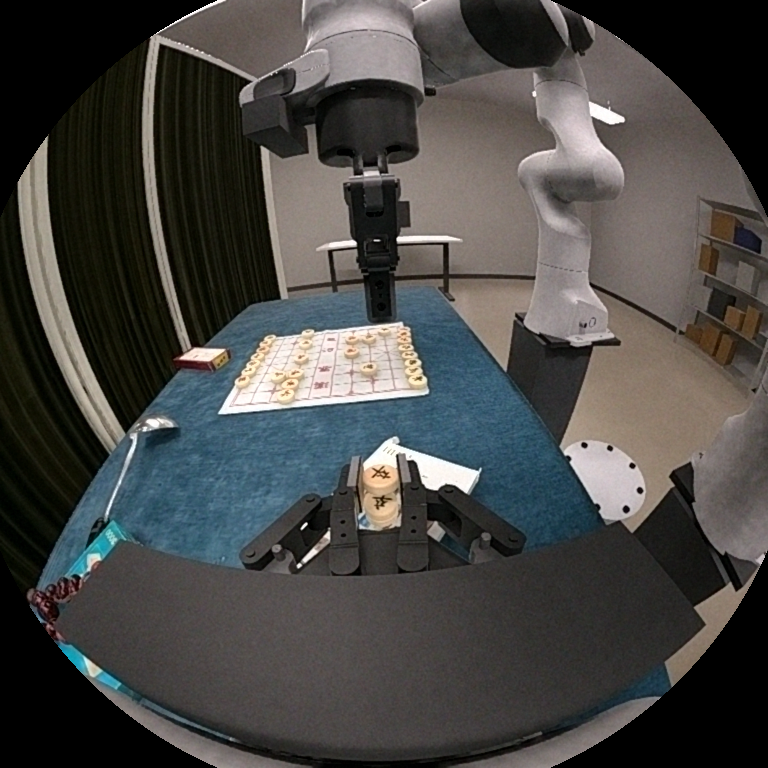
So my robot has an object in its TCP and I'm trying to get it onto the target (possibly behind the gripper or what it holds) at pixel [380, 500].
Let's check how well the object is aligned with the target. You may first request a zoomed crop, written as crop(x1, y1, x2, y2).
crop(340, 460, 440, 560)
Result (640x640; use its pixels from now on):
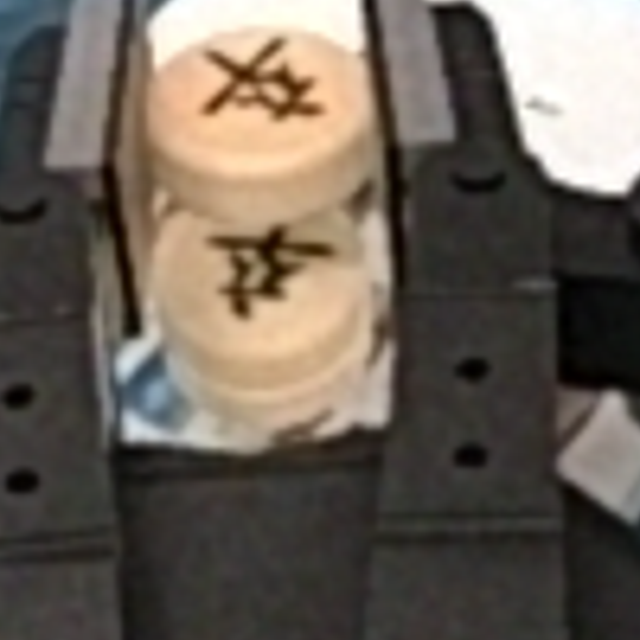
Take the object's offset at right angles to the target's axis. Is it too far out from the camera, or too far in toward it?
Too far out from the camera, 2.0 mm.
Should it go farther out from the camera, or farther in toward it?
Farther in toward the camera, 2.0 mm.
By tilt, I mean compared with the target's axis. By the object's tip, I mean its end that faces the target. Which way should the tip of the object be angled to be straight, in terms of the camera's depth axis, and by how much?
Away from the camera, 11.3°
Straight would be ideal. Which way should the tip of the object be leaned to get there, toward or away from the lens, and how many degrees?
Away from the lens, 11.3°
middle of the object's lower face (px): (264,156)
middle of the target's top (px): (257,260)
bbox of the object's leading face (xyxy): [149, 84, 380, 234]
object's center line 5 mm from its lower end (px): (261,122)
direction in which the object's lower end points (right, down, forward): [0.07, 0.93, 0.36]
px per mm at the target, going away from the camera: 7.0
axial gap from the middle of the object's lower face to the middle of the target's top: 17.2 mm
